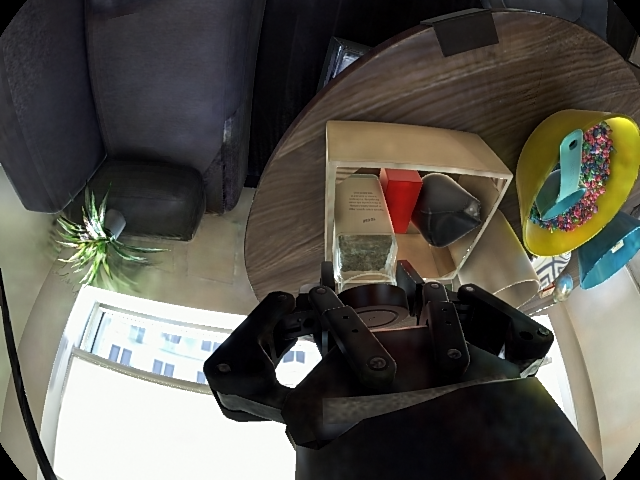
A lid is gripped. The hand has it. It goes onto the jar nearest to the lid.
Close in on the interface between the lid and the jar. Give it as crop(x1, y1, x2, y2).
crop(320, 210, 440, 330)
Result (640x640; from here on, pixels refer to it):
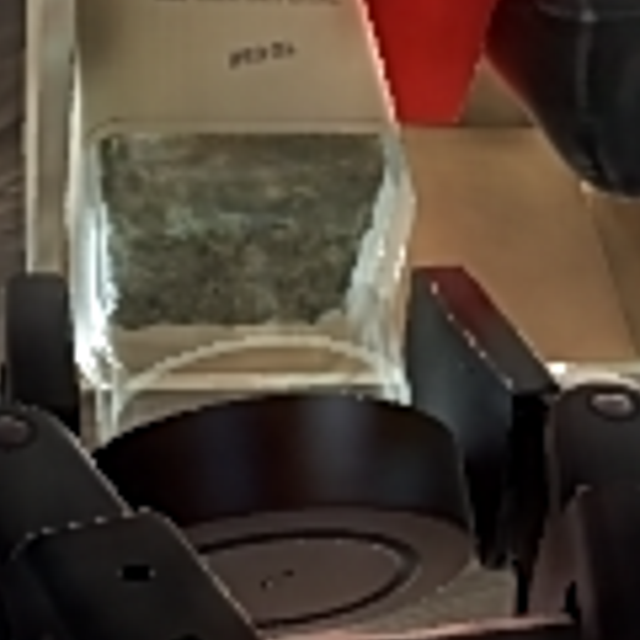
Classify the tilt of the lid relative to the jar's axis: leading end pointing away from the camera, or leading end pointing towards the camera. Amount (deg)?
Towards, 4°
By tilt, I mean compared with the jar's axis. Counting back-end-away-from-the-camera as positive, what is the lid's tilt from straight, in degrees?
4 degrees
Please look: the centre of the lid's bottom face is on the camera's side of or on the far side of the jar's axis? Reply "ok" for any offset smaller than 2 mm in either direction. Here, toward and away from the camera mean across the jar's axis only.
Camera's side
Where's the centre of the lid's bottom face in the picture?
[264, 481]
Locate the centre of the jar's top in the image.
[255, 423]
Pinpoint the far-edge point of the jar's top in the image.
[264, 494]
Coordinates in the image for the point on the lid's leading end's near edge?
[253, 394]
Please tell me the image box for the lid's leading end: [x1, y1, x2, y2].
[69, 391, 458, 551]
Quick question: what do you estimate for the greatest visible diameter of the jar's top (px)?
311 px
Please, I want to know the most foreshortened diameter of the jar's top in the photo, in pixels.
156 px
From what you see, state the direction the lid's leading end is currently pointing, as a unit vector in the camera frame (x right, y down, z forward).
[-0.01, -0.80, 0.60]
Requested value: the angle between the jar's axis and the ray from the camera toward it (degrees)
60°
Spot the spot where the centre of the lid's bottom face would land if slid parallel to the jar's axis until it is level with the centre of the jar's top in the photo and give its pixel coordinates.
[252, 385]
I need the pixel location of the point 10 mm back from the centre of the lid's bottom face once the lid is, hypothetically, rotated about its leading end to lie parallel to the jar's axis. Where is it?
[274, 561]
